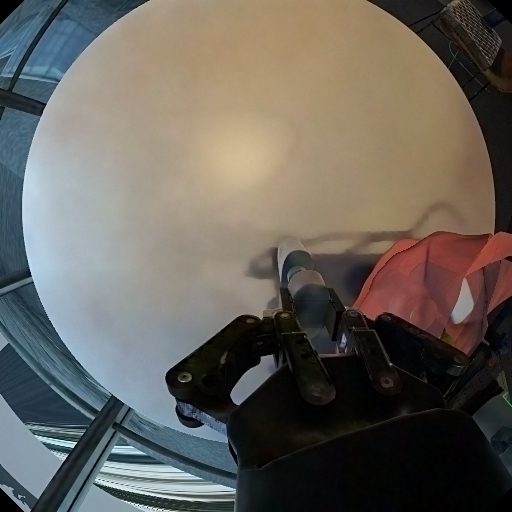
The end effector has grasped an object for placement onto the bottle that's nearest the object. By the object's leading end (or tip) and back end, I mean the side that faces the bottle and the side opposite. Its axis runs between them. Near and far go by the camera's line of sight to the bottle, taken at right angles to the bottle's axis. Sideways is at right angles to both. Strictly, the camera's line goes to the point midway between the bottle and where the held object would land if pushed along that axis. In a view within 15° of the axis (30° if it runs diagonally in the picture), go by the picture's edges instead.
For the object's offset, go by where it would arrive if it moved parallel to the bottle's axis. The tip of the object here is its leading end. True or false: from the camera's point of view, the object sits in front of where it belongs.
False
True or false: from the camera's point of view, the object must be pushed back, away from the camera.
False
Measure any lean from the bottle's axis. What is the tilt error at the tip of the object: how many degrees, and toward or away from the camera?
9° toward the camera
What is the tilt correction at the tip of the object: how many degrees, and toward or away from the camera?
9° away from the camera
